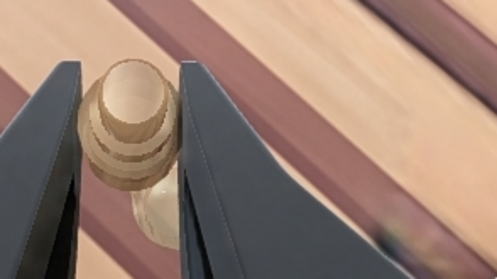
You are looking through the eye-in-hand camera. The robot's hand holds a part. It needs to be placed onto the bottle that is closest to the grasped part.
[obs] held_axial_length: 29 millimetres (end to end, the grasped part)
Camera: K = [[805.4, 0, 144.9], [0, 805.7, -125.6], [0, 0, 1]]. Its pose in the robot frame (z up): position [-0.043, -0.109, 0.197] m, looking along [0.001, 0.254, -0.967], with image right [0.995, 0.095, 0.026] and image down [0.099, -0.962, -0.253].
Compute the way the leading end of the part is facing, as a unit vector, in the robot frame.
[0.03, -0.23, -0.97]
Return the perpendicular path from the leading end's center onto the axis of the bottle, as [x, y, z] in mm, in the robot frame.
[8.4, -9.9, 0.0]
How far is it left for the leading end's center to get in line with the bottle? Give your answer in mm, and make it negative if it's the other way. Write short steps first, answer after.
Leading end at [131, 139], bottle at [180, 211]
Gap along the axis ≈ 7.6 mm
Pushed straight on, it lands at [130, 135]
Its miss has a component of 49.9 px left
Scale that way ≈ 6.7 px/mm
Offset = 49.9 / 6.7 = 7.4 mm
Answer: -7.4
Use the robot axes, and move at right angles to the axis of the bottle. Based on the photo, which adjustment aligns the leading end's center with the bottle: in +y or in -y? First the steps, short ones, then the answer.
Move right ≈ 7.5 mm, along [1.00, 0.10, 0.00]
Move down in the image ≈ 10.7 mm, along [0.10, -1.00, 0.00]
y: 7.5 × 0.1 + 10.7 × -1.0 = -10.0 mm
Answer: -y
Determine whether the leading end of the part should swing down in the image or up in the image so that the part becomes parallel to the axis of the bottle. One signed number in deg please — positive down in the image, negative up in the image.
-13
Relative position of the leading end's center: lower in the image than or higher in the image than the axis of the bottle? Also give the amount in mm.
10.7 mm higher
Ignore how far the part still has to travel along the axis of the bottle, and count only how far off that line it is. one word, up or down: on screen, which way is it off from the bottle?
up
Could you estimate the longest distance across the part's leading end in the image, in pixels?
102
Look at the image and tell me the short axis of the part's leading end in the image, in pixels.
97
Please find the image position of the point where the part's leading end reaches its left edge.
[81, 139]
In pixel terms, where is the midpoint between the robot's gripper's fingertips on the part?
[130, 95]
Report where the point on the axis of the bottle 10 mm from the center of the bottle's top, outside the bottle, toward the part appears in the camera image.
[185, 222]
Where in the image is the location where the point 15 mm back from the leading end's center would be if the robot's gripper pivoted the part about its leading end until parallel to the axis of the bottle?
[132, 146]
